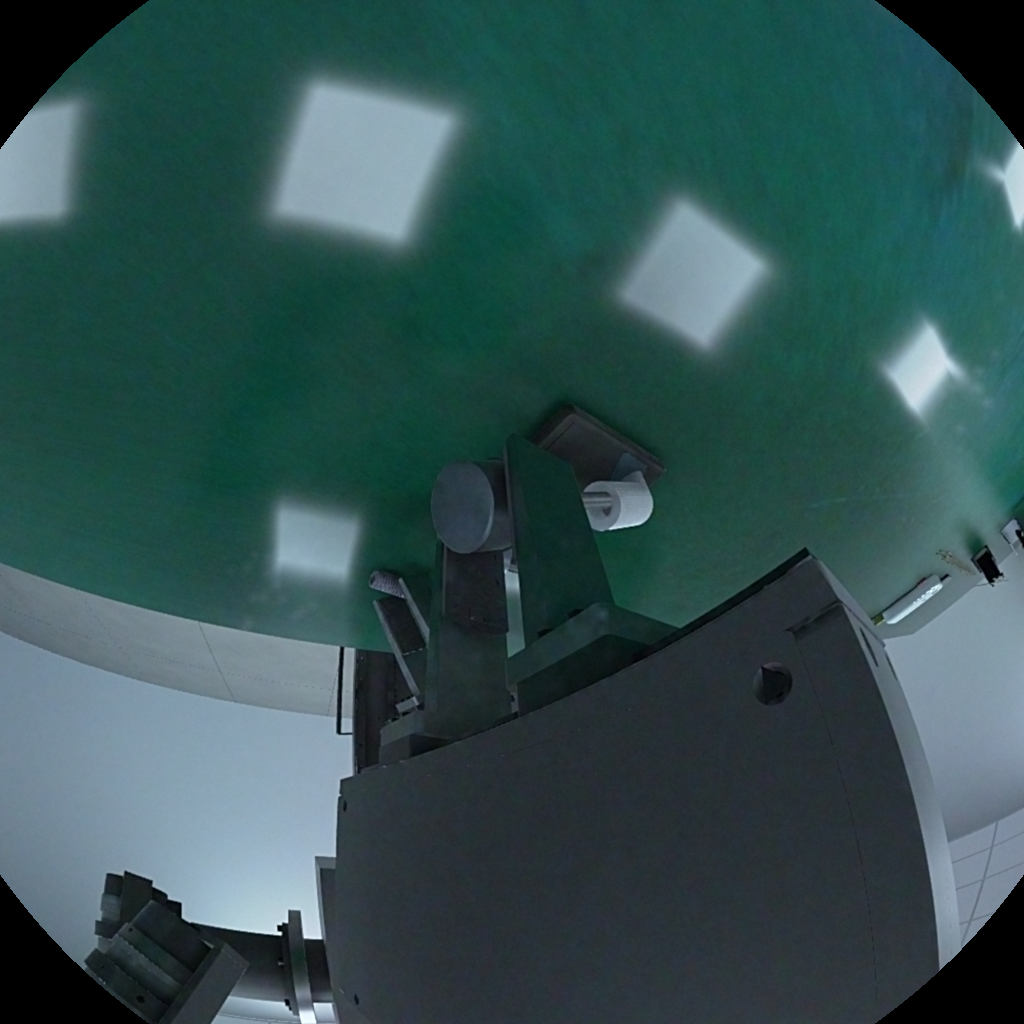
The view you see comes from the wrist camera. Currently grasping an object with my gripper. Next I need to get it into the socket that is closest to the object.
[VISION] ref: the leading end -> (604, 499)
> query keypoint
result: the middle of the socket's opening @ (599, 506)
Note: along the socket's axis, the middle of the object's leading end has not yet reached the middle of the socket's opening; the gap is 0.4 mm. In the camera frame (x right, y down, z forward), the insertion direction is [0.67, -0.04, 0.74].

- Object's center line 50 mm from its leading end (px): (541, 502)
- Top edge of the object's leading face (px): (604, 491)
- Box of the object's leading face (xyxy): [597, 491, 612, 508]
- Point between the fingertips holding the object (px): (502, 493)
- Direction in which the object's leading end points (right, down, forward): [0.66, -0.04, 0.75]
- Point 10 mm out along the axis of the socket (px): (588, 506)
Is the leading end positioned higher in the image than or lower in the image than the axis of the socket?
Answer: Higher
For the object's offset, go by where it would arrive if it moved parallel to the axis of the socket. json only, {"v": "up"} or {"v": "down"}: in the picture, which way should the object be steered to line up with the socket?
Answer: {"v": "down"}
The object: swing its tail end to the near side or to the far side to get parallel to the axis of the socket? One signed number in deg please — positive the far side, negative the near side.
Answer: 1
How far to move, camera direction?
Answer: 3 mm away from the camera.
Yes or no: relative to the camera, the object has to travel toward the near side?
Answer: No
